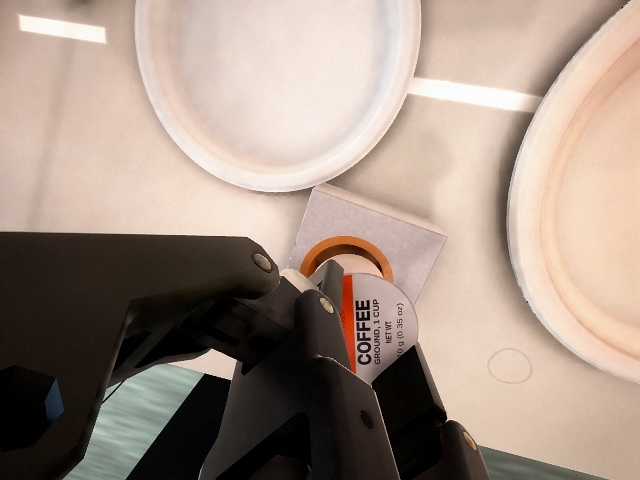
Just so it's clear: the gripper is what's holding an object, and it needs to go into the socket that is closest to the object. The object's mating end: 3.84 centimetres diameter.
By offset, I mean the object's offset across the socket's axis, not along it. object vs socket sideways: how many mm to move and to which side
1.7 mm, left
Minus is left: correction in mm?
-1.7 mm
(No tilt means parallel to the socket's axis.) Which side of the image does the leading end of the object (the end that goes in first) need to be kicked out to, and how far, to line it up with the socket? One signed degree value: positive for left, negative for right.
-7°
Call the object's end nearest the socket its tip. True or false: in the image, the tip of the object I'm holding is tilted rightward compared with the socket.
False
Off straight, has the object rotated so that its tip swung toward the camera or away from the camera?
Away from the camera
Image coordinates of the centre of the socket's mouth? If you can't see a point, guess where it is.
[345, 281]
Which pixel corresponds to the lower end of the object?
[346, 289]
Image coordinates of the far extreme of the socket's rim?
[339, 315]
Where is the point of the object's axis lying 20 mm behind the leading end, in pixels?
[350, 305]
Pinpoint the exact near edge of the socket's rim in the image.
[351, 244]
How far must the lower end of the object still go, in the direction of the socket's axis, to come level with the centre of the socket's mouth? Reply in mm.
10.9 mm
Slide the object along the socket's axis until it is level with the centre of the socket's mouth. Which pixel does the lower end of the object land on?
[348, 281]
